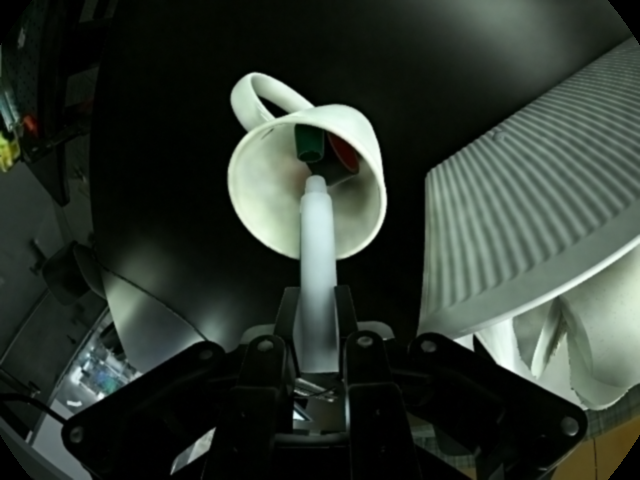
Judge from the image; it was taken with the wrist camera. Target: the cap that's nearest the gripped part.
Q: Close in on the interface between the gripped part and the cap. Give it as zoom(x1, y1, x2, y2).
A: zoom(270, 130, 400, 260)
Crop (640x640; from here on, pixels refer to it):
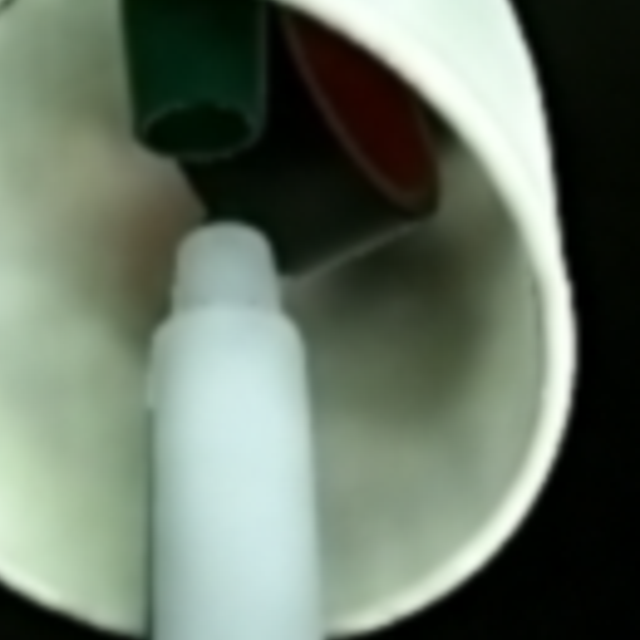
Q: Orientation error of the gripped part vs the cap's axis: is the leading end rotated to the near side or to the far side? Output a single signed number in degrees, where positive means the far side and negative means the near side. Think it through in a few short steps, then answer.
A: If it were straight, the gripped part would be seen about 65° from end-on
It's seen about 49° from end-on
Its rear end leans 65 - 49 = 16° to the near side, so its leading end points to the far side
Answer: 16
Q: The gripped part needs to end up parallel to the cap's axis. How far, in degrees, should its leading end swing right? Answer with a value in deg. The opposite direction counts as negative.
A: -1
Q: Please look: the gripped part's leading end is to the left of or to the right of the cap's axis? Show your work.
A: Leading end at [224, 206], cap at [198, 131]
Gap along the axis ≈ 8.8 mm
Pushed straight in, it lands at [221, 143]
Its miss has a component of 22.9 px right
Scale that way ≈ 8.02 px/mm
Offset = 22.9 / 8.02 = 2.9 mm
Answer: right
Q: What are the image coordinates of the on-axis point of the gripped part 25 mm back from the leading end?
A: [227, 373]
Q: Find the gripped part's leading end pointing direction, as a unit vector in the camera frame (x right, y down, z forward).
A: [-0.03, -0.90, 0.44]
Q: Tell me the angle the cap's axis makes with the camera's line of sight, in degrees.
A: 62
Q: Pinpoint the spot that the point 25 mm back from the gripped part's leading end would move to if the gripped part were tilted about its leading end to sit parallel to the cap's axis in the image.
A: [230, 399]
